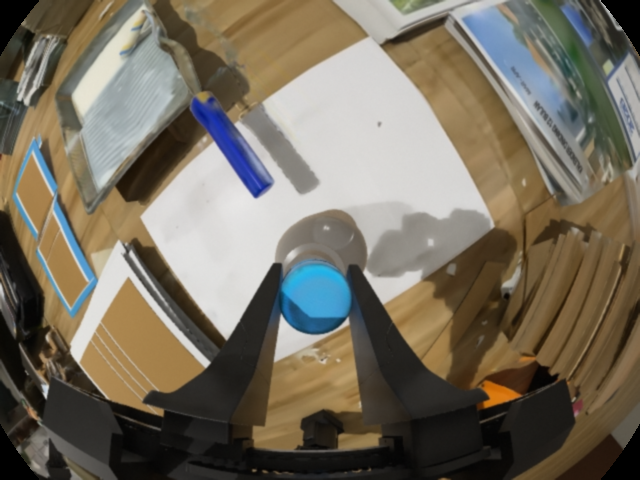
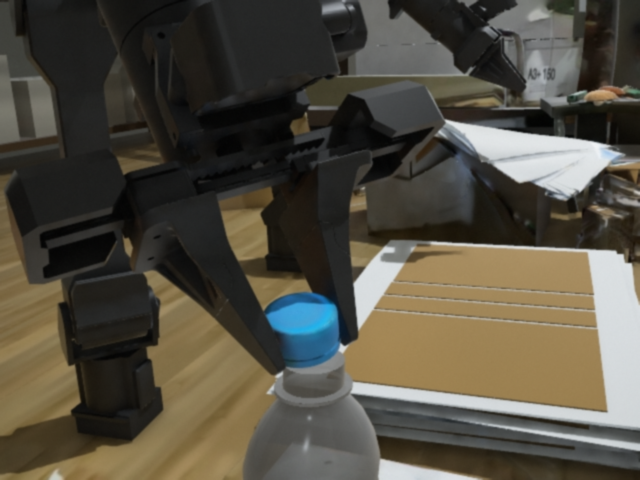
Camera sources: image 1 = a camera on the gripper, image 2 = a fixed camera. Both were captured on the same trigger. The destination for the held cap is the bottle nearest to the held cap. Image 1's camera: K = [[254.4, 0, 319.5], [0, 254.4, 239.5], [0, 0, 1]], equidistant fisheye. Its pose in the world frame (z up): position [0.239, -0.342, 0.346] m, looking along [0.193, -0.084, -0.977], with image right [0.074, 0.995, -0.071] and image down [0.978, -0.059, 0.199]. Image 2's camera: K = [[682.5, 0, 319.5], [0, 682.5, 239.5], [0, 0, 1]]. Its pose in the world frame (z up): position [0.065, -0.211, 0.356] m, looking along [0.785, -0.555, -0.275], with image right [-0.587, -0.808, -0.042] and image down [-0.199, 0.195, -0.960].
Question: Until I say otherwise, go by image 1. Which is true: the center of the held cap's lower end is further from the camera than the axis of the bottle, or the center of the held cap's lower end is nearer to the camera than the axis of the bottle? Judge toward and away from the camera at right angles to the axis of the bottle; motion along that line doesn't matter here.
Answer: Further

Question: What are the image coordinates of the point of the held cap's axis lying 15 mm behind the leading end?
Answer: x=316, y=300

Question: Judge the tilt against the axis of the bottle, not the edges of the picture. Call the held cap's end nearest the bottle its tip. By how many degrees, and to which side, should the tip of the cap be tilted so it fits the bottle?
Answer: 5° to the right

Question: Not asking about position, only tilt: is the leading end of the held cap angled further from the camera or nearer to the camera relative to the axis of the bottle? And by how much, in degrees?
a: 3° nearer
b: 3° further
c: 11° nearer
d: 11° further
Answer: d

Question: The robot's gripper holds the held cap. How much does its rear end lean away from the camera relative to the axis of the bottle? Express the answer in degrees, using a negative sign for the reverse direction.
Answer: -11

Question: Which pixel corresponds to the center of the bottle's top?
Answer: x=309, y=279

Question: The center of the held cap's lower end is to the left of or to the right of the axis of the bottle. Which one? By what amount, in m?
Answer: Right, 0.004 m

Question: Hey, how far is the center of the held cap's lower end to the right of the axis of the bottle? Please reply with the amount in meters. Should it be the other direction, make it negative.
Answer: 0.004

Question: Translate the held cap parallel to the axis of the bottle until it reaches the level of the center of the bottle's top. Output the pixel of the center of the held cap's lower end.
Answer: x=315, y=287

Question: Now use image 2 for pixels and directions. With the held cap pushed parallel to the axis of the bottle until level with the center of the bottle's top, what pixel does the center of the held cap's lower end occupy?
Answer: x=303, y=358

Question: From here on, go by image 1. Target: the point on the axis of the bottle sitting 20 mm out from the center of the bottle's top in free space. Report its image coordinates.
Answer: x=304, y=296

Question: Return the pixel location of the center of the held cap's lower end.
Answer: x=314, y=292

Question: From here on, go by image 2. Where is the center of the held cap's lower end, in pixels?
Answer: x=302, y=343

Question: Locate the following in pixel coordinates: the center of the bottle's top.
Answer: x=314, y=359

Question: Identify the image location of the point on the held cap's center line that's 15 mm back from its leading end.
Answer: x=299, y=314

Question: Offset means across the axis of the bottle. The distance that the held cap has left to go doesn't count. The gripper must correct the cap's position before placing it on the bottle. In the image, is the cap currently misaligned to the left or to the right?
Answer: To the left

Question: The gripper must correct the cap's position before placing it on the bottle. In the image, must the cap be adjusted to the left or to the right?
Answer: To the right

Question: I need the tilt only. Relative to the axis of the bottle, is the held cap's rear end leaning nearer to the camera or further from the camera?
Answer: Nearer

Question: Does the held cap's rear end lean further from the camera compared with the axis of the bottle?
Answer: No
